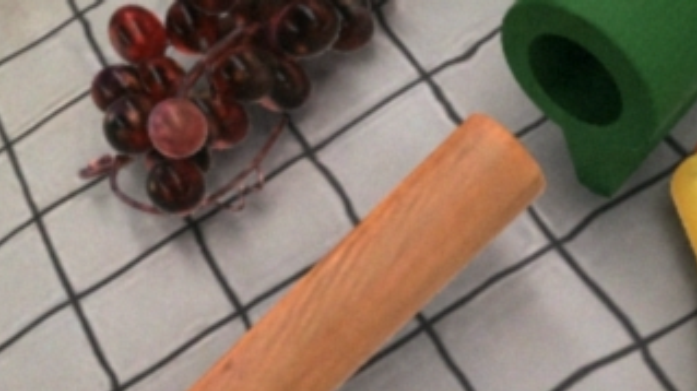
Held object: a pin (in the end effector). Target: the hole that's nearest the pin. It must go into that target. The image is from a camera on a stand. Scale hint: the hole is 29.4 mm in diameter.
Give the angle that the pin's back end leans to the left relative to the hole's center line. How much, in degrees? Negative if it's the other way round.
3
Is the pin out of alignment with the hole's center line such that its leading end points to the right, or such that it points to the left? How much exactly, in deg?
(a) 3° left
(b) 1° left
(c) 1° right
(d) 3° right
d
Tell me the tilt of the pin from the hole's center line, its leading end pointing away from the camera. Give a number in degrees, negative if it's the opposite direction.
-9
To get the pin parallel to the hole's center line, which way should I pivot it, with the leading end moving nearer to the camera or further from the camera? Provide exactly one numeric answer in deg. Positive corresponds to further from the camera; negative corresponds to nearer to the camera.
9
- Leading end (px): (510, 150)
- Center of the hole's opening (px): (573, 81)
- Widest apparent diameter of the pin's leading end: 105 px
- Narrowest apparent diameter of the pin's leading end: 27 px
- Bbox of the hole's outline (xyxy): [527, 33, 622, 125]
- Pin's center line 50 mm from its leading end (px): (364, 290)
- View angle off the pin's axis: 76°
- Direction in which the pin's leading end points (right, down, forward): [0.72, -0.69, -0.02]
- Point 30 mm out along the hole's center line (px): (495, 166)
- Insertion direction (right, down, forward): [0.67, -0.73, 0.13]
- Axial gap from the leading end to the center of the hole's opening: 24.6 mm
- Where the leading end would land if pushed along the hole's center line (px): (573, 81)
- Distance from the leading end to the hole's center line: 0.1 mm
